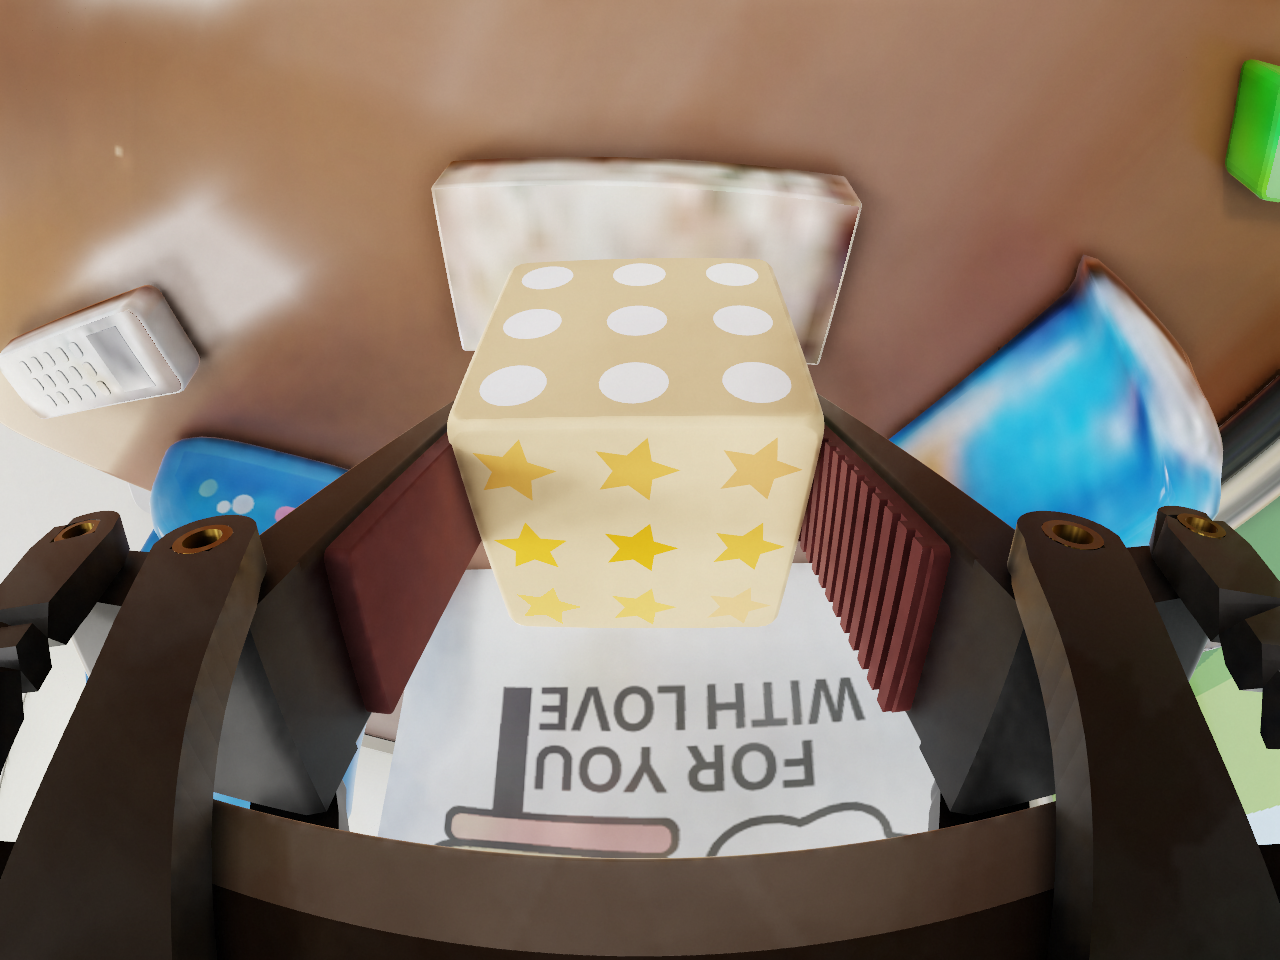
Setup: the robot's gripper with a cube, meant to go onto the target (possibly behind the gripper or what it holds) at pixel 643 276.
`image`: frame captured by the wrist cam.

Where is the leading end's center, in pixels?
(643, 362)
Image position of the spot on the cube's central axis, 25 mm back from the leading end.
(641, 430)
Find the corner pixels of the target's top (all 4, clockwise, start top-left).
(428, 186), (864, 202), (819, 367), (461, 352)
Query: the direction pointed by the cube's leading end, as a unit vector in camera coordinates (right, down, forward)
[0.02, -0.71, 0.71]
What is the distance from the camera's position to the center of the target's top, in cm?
17.7 cm
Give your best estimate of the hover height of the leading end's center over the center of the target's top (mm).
38
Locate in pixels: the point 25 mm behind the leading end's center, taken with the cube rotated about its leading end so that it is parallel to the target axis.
(640, 439)
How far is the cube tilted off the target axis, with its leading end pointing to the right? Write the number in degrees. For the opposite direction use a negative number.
0
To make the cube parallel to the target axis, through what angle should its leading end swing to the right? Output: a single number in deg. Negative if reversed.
0
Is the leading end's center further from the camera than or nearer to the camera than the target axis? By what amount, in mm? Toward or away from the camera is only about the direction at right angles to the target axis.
0 mm
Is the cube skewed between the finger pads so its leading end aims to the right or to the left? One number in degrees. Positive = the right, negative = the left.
1
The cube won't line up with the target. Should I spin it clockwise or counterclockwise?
Spin it 3° clockwise.
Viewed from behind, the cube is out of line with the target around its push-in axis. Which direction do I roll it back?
Clockwise
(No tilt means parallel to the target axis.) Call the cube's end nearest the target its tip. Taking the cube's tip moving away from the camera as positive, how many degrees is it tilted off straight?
6°
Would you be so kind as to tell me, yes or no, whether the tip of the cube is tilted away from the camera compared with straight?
Yes
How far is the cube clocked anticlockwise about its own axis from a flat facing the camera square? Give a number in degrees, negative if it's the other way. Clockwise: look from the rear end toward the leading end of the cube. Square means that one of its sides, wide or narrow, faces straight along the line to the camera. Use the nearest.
3
